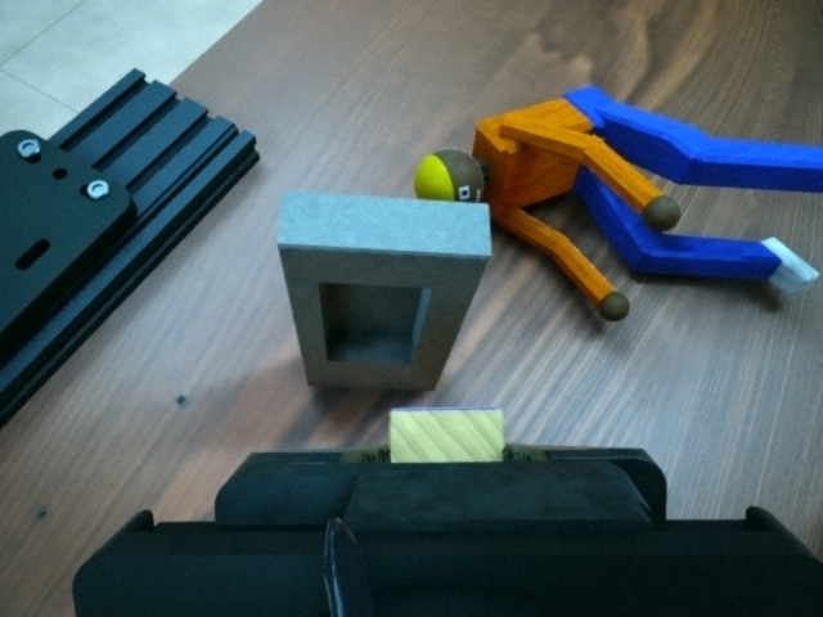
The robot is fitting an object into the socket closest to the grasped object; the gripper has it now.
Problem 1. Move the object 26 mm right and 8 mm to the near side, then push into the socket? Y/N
No. That move goes the wrong way. Roll the object 10° clockwise, as seen from its tail end. Shift the object 26 mm left and 8 mm to the near side. Then push it straight in.
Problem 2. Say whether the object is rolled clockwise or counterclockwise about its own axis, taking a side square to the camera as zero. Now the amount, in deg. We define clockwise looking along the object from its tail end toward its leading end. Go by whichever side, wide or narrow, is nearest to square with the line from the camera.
1° counterclockwise
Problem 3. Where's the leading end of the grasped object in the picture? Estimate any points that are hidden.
[448, 432]
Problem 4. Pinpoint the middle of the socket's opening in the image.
[372, 329]
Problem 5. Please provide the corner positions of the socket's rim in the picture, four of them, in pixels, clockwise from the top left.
[318, 282], [432, 288], [411, 364], [327, 361]
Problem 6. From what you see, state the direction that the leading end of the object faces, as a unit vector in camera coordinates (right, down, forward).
[0.00, -0.91, 0.42]
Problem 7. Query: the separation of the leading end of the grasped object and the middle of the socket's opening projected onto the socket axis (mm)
33
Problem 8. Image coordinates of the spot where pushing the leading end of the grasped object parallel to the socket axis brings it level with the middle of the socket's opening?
[447, 339]
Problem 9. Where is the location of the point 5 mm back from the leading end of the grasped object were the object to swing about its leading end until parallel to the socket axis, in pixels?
[448, 448]
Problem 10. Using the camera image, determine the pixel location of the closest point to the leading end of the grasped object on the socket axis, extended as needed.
[368, 425]
